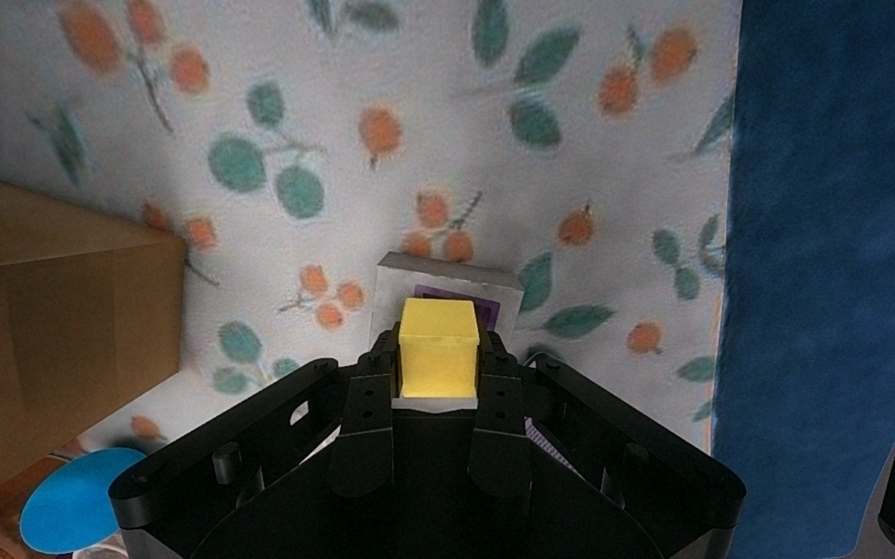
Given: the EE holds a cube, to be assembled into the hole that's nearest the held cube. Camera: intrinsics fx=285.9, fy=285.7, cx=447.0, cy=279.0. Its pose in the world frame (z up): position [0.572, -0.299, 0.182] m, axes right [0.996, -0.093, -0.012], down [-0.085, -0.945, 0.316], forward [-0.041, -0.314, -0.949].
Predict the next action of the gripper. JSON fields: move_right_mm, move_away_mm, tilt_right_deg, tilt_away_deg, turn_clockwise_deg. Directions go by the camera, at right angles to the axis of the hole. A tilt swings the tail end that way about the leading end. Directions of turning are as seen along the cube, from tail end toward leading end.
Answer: {"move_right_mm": 6.5, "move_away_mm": 4.9, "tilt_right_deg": -1, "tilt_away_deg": -6, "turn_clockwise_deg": 10}

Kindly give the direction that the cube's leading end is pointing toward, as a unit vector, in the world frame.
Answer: [-0.01, 0.11, -0.99]

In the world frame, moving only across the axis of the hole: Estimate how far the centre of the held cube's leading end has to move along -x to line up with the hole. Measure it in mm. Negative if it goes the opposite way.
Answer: -5.8

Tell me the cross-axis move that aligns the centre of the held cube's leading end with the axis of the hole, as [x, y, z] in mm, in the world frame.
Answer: [5.8, -5.7, 0.0]

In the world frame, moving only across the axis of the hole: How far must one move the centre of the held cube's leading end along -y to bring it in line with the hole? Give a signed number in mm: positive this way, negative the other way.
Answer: 5.7
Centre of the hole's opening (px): [451, 331]
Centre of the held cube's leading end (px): [440, 327]
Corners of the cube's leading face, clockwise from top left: [405, 297], [473, 296], [471, 354], [409, 354]
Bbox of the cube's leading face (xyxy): [405, 296, 473, 354]
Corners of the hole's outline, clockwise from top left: [422, 293], [493, 304], [477, 367], [412, 357]
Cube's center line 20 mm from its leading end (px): [439, 349]
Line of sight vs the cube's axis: 34 degrees
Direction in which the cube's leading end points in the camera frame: [-0.01, -0.42, 0.91]
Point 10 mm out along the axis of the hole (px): [451, 340]
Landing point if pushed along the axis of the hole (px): [440, 323]
